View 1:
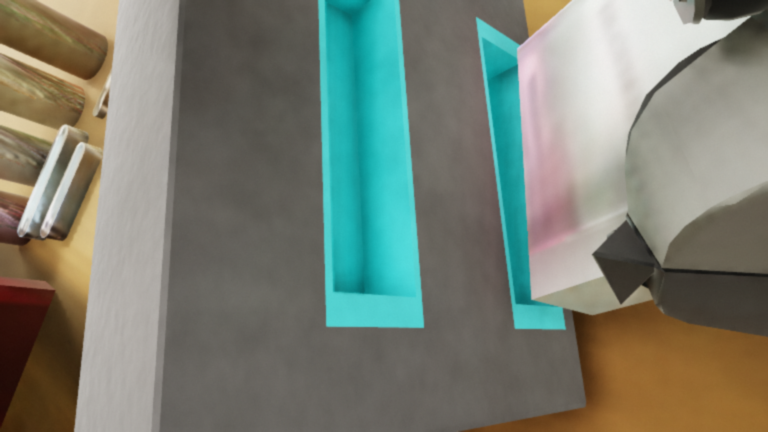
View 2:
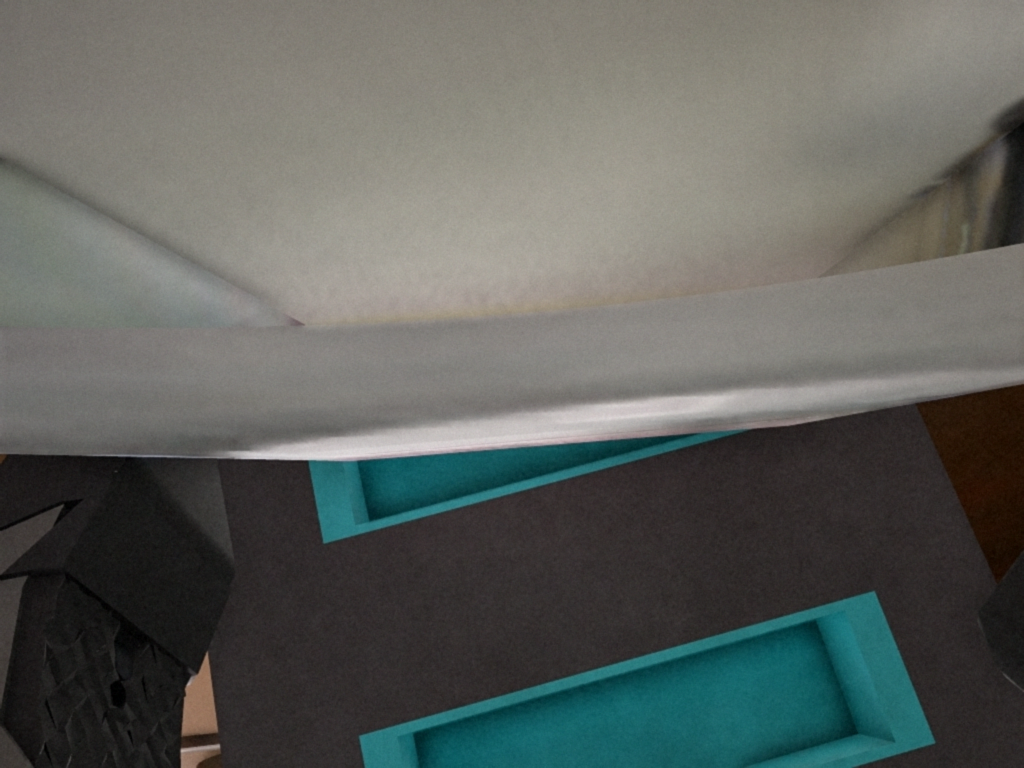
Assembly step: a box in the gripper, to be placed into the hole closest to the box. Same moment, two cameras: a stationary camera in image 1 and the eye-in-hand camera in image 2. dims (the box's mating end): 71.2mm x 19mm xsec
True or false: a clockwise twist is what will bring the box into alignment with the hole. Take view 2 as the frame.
False
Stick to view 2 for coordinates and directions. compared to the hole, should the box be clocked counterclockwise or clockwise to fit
counterclockwise
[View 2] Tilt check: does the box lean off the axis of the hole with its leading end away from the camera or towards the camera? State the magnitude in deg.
13° away
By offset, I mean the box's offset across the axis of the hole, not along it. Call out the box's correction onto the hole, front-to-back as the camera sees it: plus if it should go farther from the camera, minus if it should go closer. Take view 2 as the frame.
-3.0 mm
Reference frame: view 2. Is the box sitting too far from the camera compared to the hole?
Yes
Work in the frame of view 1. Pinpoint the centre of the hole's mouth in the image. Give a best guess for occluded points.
(519, 168)
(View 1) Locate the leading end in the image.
(551, 170)
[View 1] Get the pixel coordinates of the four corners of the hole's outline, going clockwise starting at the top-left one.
(481, 36), (522, 61), (559, 307), (515, 304)
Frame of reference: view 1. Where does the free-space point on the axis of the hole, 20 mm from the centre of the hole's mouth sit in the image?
(592, 142)
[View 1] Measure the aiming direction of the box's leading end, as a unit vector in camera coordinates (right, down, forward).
[-0.49, 0.34, 0.80]
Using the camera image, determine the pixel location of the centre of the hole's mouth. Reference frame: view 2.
(549, 415)
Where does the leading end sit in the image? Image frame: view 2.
(562, 385)
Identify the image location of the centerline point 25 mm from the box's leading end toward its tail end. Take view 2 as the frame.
(566, 366)
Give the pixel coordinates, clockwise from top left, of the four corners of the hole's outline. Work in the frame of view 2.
(333, 415), (729, 312), (769, 415), (355, 525)
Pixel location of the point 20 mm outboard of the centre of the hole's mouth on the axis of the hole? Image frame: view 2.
(551, 376)
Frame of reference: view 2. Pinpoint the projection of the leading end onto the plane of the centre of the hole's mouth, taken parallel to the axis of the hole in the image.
(561, 399)
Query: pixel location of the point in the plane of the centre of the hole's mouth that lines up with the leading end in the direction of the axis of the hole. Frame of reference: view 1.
(525, 179)
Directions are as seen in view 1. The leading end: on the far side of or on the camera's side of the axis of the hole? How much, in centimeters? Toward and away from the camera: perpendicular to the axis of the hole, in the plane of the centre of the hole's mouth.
0.10 cm to the far side
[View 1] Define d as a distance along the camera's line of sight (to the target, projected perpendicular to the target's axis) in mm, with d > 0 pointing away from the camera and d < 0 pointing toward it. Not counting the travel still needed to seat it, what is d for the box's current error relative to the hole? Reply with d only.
1.0
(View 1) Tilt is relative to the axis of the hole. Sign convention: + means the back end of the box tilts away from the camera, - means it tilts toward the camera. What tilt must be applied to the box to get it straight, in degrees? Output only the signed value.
+10
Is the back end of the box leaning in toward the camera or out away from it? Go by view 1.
toward
